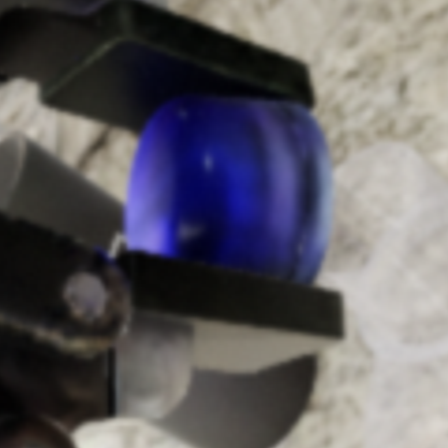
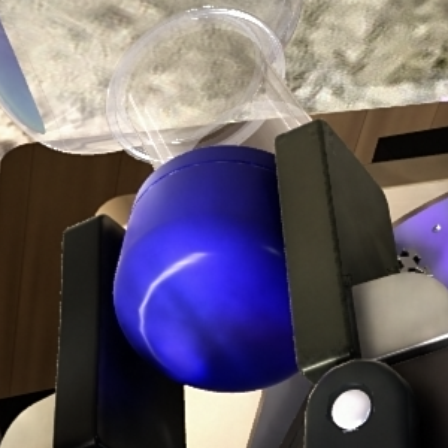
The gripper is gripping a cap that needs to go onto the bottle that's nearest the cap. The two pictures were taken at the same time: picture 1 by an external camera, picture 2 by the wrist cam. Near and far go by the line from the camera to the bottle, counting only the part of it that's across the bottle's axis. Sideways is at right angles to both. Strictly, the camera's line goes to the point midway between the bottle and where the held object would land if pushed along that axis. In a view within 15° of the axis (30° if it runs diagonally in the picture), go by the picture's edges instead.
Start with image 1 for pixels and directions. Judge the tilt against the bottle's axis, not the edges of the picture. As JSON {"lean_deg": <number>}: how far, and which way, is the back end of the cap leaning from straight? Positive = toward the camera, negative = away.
{"lean_deg": -2}

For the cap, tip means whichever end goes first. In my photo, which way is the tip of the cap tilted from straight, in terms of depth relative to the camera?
Toward the camera

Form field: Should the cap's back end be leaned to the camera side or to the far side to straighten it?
The back end should be leaned 2° to the camera side.

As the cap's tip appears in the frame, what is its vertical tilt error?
Tip tilted up

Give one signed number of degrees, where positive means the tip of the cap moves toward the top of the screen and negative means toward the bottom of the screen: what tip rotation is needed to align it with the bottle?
-29

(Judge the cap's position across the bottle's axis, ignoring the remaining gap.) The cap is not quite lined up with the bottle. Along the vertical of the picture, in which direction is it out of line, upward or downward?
Downward
